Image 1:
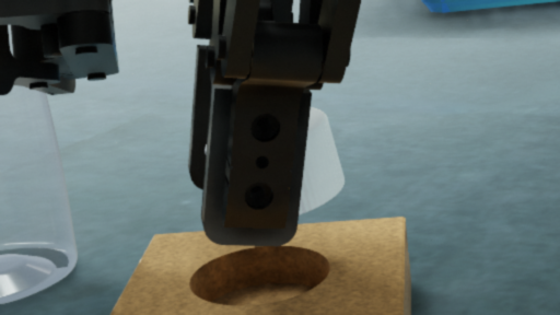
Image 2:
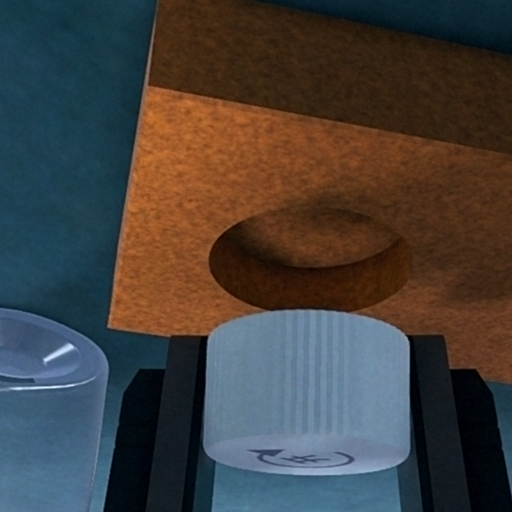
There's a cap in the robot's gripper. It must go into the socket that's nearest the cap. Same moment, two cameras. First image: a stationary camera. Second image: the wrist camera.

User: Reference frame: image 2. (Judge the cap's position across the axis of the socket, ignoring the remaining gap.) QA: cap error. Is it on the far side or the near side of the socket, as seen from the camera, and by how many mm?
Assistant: Near side, 9 mm

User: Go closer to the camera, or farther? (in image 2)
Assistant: Farther.

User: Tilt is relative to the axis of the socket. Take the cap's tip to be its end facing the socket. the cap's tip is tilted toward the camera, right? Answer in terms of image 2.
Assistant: yes
